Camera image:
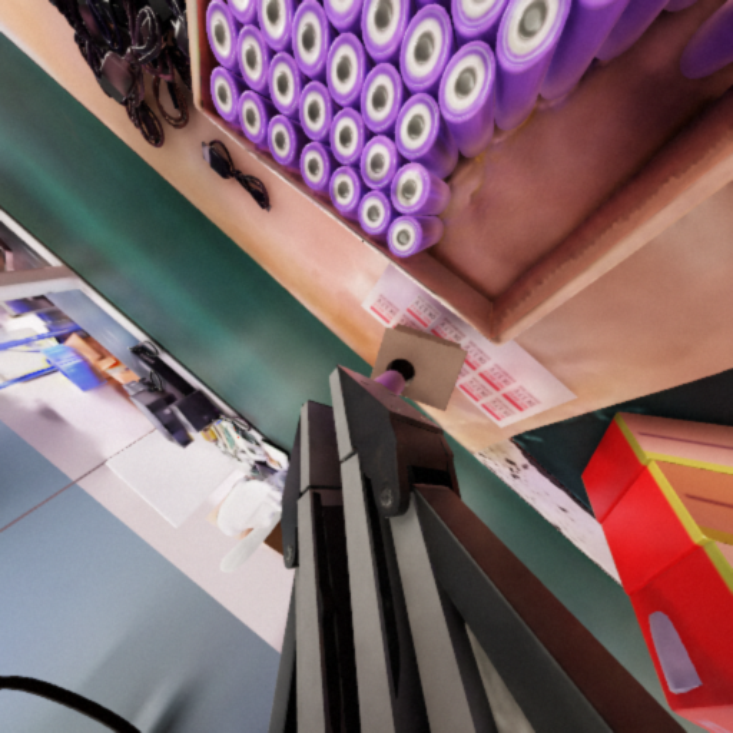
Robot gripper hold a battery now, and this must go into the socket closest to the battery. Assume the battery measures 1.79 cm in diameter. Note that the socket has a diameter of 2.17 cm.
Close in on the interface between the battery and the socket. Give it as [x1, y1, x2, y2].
[330, 300, 480, 450]
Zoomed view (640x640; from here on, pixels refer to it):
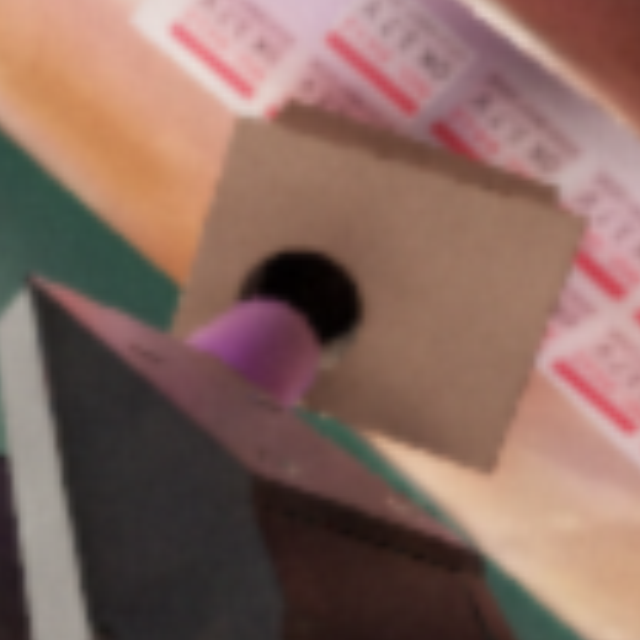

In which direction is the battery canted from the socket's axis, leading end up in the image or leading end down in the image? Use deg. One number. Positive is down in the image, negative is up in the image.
-5

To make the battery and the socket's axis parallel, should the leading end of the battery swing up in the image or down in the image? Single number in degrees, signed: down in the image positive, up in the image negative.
+5

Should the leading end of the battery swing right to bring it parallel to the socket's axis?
no

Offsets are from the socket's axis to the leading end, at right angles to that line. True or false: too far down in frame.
True

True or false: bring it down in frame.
False

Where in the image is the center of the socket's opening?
[297, 311]

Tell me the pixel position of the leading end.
[267, 350]

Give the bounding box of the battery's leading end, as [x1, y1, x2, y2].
[216, 298, 320, 402]

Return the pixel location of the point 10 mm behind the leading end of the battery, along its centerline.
[249, 366]

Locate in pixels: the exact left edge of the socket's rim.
[235, 309]

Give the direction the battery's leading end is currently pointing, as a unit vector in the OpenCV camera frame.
[0.39, -0.19, 0.90]

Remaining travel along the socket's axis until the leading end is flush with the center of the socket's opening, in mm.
Can't tell exactly when looking along the axis: about 2 to 20 mm. A look from the side would help.

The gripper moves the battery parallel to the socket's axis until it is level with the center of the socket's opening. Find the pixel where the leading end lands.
[274, 342]
